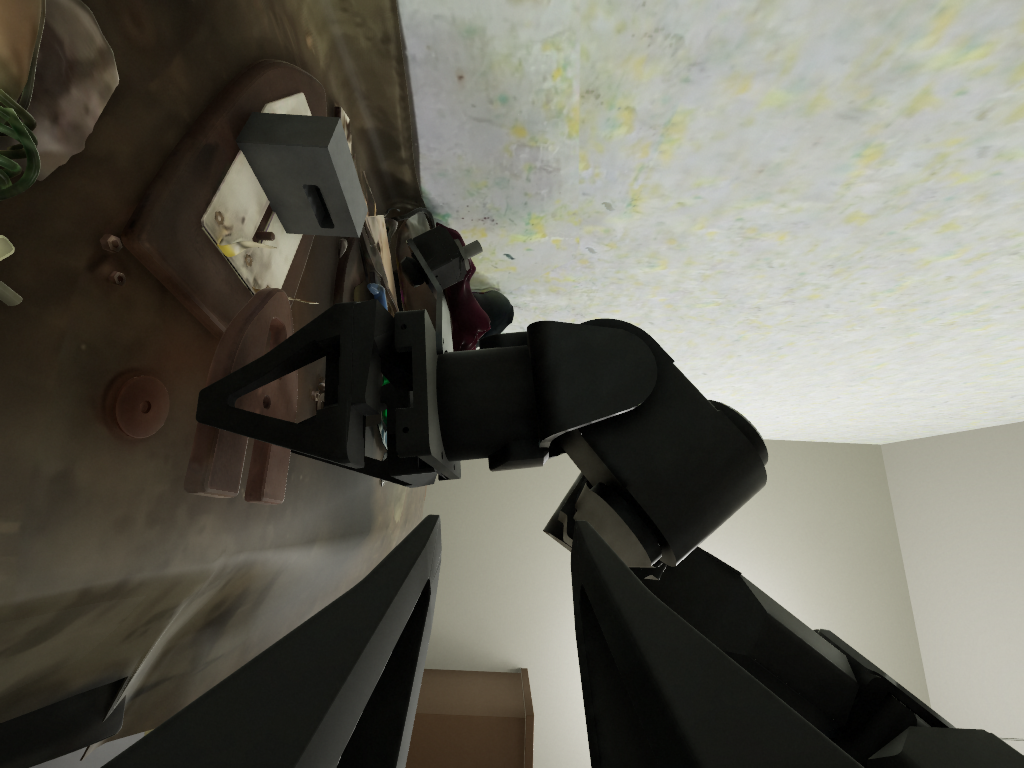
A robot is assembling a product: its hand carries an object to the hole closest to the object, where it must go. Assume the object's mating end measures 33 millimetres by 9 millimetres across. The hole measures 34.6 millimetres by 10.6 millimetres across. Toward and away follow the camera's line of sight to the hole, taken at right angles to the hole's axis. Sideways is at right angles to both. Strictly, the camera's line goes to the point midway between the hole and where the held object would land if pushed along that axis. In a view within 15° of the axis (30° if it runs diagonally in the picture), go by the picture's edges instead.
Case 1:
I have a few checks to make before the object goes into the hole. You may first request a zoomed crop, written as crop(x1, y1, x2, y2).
crop(50, 130, 500, 580)
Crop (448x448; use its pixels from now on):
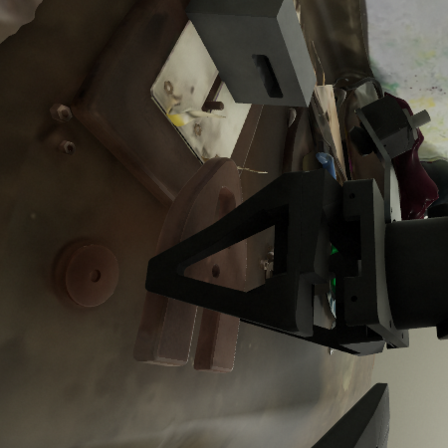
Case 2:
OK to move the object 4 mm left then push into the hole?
No. That move goes the wrong way. Tilt the object's rear end 9° left and 5° towards the camera, pivoting on its leading end. Move the object 4 mm right. Then slide it straight in.
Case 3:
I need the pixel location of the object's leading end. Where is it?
(226, 160)
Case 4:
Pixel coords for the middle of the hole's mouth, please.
(268, 77)
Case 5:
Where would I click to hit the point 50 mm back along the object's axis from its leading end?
(212, 239)
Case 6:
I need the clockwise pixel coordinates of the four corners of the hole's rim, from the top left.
(250, 54), (267, 55), (284, 98), (269, 97)
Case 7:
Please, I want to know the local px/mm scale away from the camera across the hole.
1.1
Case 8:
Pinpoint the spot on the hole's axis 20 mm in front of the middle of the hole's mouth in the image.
(260, 97)
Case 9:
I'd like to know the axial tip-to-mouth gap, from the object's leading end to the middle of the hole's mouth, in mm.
76 mm
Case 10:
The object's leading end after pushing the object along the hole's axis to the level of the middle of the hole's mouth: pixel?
(261, 74)
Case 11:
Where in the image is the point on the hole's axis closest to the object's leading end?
(235, 163)
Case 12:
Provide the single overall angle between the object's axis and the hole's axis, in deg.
10°
